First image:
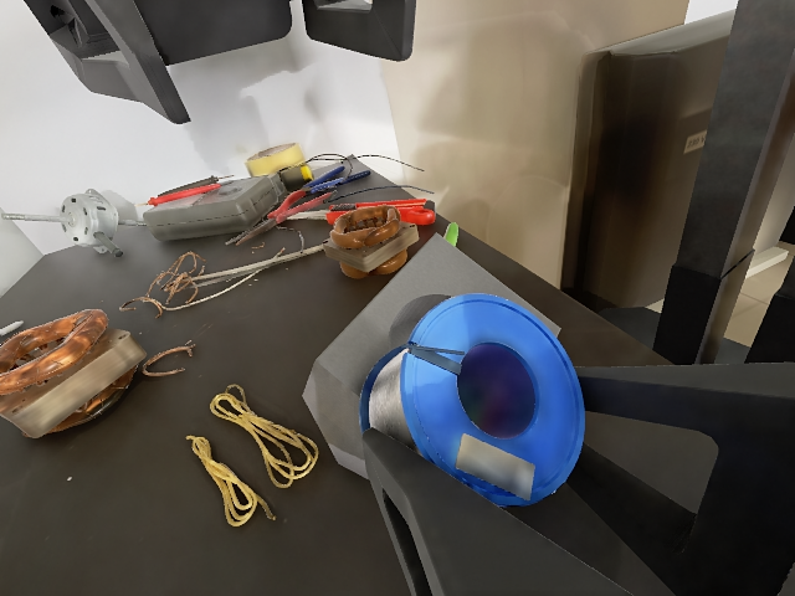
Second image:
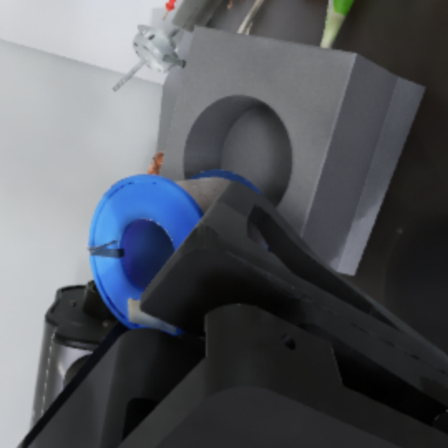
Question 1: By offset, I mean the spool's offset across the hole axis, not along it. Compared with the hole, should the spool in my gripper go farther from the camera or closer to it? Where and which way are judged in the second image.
It should go closer to the camera.

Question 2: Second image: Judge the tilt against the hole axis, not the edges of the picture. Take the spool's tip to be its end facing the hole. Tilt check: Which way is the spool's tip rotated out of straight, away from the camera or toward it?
The tip is rotated 3° away from the camera.

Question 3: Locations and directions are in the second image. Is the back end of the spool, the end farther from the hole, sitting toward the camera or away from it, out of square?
Toward the camera

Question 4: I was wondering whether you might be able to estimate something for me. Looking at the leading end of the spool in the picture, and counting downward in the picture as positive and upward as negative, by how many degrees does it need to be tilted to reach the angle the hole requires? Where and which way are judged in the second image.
+5°

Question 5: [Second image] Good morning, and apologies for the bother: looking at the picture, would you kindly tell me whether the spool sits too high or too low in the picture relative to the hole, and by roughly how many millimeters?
Too low, by 26.4 mm

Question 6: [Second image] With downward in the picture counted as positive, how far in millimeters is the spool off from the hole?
+26.4 mm
